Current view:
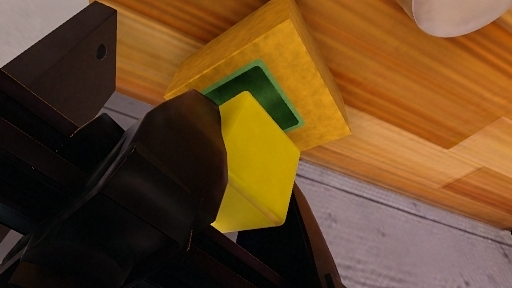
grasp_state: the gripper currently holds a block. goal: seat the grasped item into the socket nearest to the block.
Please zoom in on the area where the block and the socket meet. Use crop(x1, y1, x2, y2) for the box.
crop(160, 0, 340, 180)
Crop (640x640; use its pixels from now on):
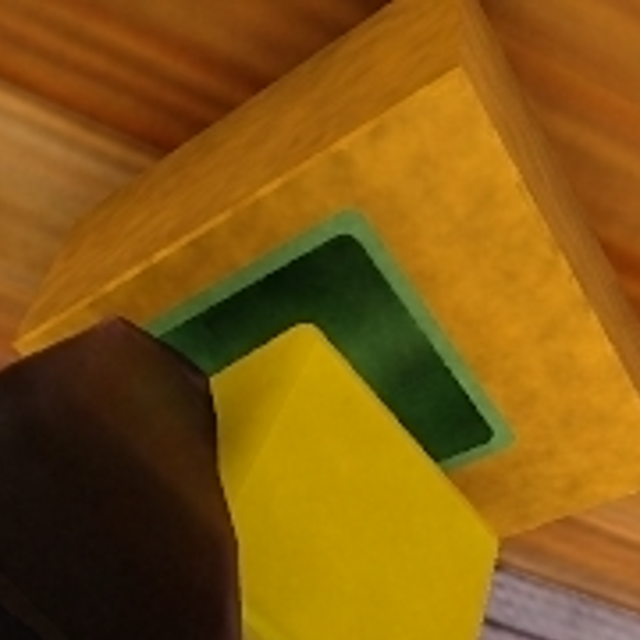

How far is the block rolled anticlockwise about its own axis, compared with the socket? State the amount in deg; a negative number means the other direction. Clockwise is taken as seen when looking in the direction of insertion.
+7

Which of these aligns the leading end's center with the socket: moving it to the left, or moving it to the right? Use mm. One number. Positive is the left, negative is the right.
+0.6

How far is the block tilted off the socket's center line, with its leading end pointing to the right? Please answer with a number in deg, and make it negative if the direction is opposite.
+12

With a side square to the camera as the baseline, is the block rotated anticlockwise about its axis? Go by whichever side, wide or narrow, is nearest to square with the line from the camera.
No

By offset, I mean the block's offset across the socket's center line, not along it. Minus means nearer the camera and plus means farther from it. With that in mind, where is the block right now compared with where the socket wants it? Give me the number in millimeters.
-2.5 mm

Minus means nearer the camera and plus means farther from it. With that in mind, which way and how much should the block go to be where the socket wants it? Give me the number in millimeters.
+2.5 mm
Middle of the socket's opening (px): (313, 399)
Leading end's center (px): (308, 479)
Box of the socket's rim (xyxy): [120, 228, 498, 523]
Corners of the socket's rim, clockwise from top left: (120, 357), (350, 228), (498, 438), (287, 523)
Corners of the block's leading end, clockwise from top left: (120, 428), (312, 309), (506, 534), (304, 602)
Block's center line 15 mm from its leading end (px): (258, 590)
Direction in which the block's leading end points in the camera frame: [0.28, -0.70, 0.66]
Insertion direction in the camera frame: [0.07, -0.74, 0.67]
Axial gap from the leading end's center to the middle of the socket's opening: 15.4 mm
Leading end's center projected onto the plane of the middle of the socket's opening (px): (321, 383)
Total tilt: 12°
